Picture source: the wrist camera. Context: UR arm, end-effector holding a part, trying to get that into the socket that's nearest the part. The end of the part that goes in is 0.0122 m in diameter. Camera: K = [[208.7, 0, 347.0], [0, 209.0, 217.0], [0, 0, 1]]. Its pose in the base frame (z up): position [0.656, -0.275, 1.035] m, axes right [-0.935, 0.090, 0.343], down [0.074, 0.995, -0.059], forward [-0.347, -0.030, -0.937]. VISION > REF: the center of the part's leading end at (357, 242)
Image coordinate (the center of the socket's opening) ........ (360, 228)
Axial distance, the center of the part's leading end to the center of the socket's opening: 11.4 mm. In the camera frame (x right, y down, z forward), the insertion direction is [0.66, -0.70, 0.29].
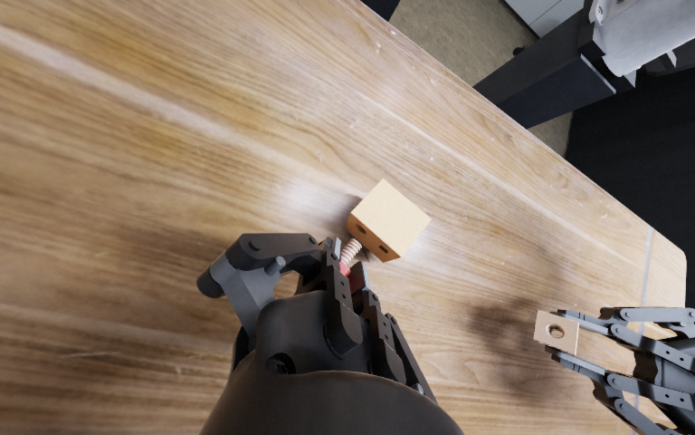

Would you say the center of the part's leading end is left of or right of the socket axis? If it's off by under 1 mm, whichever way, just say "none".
Right
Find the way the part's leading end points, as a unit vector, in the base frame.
[-0.76, -0.65, 0.02]
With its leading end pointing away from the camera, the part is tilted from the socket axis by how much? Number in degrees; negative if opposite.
-1
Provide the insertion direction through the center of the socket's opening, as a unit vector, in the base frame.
[-0.77, -0.64, 0.00]
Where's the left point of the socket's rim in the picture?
(355, 224)
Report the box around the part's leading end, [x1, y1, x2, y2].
[351, 237, 362, 247]
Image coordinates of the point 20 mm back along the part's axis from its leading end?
(341, 260)
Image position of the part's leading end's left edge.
(352, 238)
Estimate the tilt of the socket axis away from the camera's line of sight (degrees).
73°
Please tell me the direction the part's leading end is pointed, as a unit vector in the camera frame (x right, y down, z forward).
[0.66, -0.70, 0.27]
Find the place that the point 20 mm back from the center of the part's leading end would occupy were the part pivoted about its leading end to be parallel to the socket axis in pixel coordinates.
(341, 260)
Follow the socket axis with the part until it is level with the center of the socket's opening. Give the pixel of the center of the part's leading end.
(365, 233)
